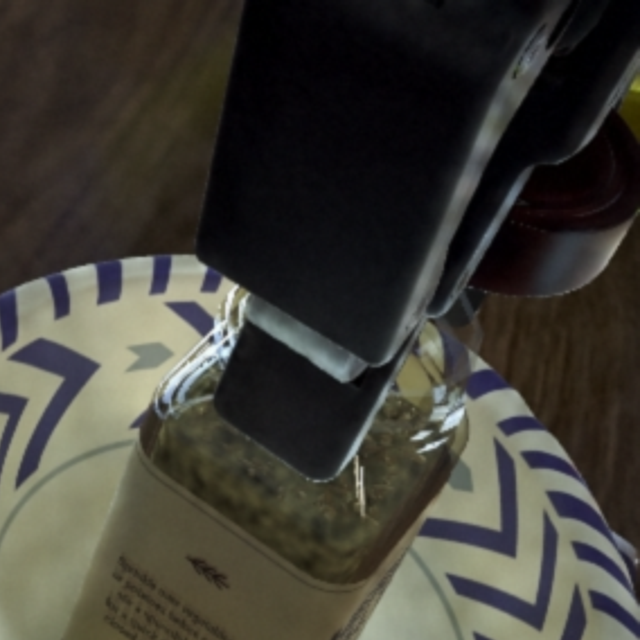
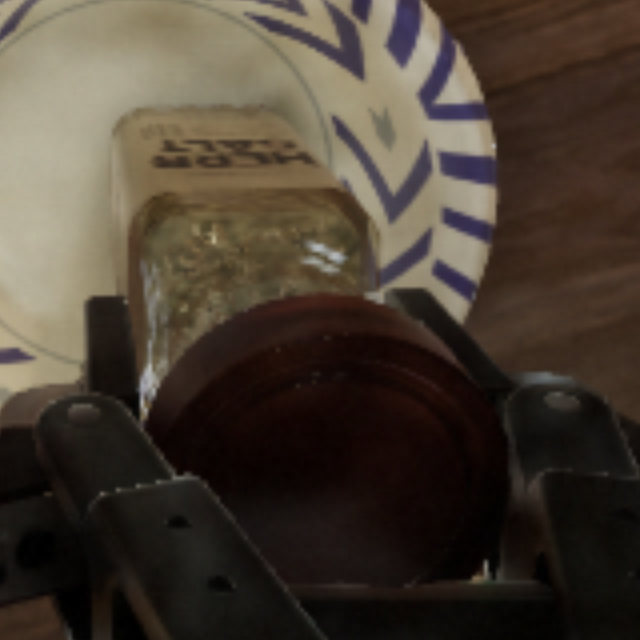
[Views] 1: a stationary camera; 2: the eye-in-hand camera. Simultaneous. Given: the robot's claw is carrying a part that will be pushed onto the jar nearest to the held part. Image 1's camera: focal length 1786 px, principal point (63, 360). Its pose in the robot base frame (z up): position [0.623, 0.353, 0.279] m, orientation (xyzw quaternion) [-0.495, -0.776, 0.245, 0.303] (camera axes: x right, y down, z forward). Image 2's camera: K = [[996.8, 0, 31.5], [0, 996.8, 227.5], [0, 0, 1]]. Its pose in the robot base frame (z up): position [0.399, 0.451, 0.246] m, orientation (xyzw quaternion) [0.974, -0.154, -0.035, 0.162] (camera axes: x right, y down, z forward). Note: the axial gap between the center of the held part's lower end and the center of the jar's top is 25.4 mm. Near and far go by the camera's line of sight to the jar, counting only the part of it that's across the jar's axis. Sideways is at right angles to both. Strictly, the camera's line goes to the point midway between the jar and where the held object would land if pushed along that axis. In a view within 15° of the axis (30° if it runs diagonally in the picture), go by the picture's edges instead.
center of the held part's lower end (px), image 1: (467, 191)
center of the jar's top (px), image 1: (366, 306)
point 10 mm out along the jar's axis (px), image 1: (389, 258)
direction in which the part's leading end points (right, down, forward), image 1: [-0.24, 0.68, 0.69]
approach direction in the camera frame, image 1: [-0.23, 0.68, 0.70]
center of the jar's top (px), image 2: (283, 387)
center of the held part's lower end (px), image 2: (306, 445)
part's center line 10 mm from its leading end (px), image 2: (326, 488)
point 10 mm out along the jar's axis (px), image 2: (298, 420)
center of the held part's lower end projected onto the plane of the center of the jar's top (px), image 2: (266, 357)
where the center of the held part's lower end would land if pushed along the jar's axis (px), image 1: (403, 316)

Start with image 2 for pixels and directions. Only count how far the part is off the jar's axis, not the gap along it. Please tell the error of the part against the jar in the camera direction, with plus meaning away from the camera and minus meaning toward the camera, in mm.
-5.9 mm

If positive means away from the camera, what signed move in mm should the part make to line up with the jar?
+5.9 mm

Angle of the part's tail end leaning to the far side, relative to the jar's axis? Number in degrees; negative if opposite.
-1
